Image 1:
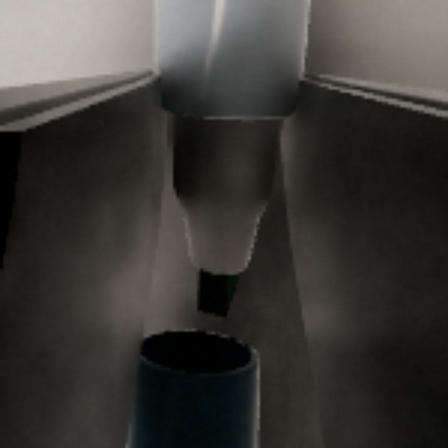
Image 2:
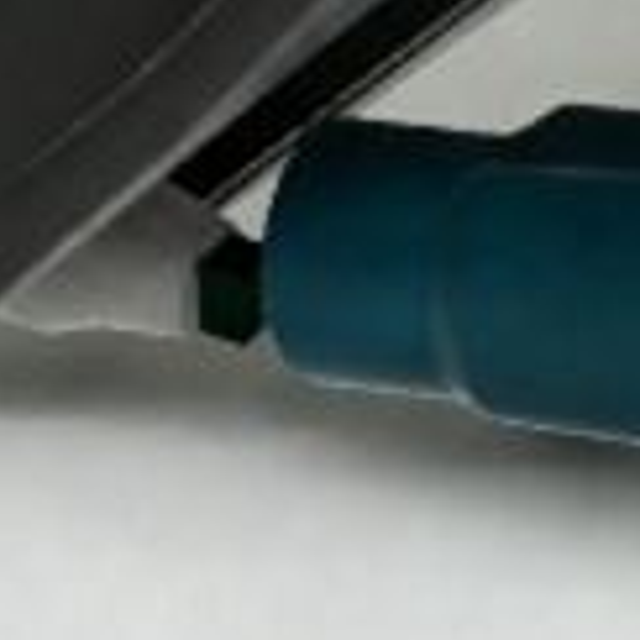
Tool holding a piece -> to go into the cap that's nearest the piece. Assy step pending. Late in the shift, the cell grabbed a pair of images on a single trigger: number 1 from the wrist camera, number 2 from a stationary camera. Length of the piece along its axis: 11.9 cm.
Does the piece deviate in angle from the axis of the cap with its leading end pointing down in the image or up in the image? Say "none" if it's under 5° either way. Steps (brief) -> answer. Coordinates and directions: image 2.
Leading end at (295, 299)
10 mm back along its center line: (139, 243)
If it were straight, that would be at (136, 279)
The difference has a component of 36.1 px up in the image
At about 18.78 px/mm, that's 36.1 / 18.78 = 1.9 mm
Its back end leans asin(1.9 / 10) = 11° that way, so its leading end points down in the image
Final answer: down
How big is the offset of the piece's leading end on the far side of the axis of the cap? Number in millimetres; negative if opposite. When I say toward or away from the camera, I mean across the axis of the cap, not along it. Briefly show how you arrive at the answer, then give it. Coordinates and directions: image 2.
Image 2: leading end at (295, 299), cap at (329, 249)
Image 1: leading end at (215, 308), cap at (194, 350)
Let g be the gap along the axis, d the offset away from image 2's camera, and s the offset downward in image 2
s ≈ 2.8 mm
In image 2 it looks 1.5 mm out along the axis: 0.85 g - 0.52 d = 1.5
In image 1 it looks 2.2 mm across the axis (right is positive): 0.96 d - 0.26 s = 2.2
Solving: g = 3.6 mm, d = 3.1 mm
Final answer: 3.1
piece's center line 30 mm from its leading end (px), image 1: (226, 49)
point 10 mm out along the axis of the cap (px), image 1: (198, 256)
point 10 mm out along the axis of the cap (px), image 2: (168, 229)
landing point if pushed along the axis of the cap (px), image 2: (352, 306)
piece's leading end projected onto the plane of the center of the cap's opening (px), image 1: (214, 340)
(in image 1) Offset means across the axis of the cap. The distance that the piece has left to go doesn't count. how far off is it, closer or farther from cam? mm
farther, 3.5 mm
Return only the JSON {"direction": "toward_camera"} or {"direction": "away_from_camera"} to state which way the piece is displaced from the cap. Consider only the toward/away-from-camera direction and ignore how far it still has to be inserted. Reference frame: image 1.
{"direction": "away_from_camera"}
